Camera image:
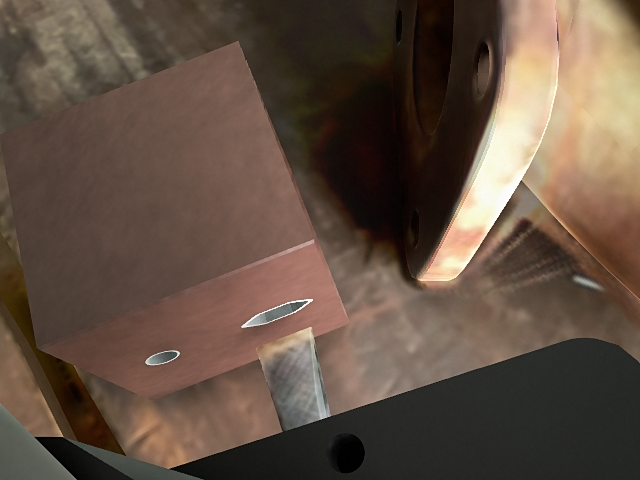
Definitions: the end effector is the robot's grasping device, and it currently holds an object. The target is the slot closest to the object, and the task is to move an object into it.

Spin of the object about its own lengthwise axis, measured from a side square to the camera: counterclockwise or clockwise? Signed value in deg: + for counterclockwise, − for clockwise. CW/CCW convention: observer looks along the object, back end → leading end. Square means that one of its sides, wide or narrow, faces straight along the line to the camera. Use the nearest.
+13

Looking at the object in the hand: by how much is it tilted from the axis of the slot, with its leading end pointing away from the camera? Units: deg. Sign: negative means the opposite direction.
+7

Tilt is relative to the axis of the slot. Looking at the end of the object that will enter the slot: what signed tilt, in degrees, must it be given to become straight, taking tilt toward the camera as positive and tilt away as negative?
7°

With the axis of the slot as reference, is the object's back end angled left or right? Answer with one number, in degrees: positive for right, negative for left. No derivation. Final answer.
-3

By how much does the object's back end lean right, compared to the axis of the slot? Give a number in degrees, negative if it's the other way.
-3

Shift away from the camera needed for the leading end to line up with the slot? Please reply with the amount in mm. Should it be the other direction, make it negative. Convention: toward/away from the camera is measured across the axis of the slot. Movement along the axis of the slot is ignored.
-0.1

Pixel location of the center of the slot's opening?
[277, 313]

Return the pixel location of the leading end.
[283, 337]

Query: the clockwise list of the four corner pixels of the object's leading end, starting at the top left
[255, 347], [310, 326], [312, 328], [257, 349]

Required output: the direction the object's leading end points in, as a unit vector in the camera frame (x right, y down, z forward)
[-0.26, -0.81, 0.53]

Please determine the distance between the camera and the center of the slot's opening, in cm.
19.4 cm

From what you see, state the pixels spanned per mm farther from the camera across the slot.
1.2

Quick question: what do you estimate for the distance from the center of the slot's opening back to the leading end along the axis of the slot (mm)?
7.3

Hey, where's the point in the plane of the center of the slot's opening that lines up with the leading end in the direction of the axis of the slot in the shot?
[275, 313]
